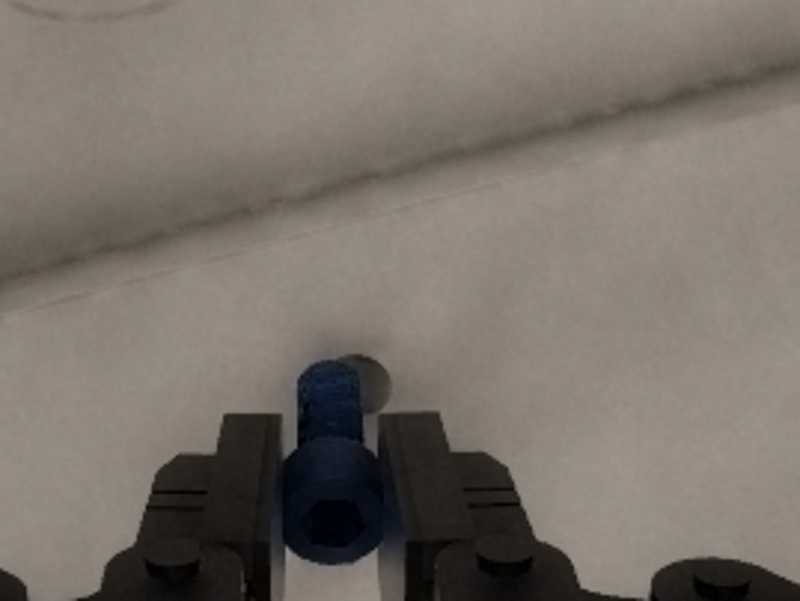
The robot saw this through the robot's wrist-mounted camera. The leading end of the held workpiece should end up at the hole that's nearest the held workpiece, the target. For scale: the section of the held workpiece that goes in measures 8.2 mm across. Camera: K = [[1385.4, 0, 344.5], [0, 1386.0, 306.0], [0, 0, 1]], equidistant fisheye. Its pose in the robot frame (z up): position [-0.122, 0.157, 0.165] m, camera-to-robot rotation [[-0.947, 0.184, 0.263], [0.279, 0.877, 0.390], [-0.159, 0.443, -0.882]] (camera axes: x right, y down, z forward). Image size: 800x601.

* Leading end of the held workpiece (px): [328, 384]
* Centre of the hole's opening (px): [357, 385]
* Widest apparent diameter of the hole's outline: 68 px
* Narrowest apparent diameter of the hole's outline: 58 px
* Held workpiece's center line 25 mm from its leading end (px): [331, 504]
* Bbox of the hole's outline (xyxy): [323, 355, 391, 414]
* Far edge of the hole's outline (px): [348, 413]
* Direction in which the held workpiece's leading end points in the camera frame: [-0.02, -0.50, 0.87]
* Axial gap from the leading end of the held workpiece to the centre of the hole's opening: 4.2 mm
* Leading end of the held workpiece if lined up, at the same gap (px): [352, 401]
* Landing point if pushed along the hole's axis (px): [333, 368]
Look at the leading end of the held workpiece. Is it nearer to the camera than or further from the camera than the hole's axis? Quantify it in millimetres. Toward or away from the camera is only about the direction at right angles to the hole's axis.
Nearer, 1.3 mm
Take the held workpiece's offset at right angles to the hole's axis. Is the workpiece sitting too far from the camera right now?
No
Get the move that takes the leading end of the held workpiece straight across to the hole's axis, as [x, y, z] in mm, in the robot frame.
[-2.4, 3.1, 0.0]
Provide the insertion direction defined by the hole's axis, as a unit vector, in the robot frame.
[0.00, 0.00, -1.00]
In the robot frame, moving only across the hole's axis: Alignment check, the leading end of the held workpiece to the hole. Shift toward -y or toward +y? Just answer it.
+y
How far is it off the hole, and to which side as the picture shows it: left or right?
3.7 mm to the left
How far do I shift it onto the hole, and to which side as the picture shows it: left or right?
3.7 mm to the right
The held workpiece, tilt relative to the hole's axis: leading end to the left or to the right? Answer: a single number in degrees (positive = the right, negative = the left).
-11
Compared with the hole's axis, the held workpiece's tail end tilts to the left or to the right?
Right
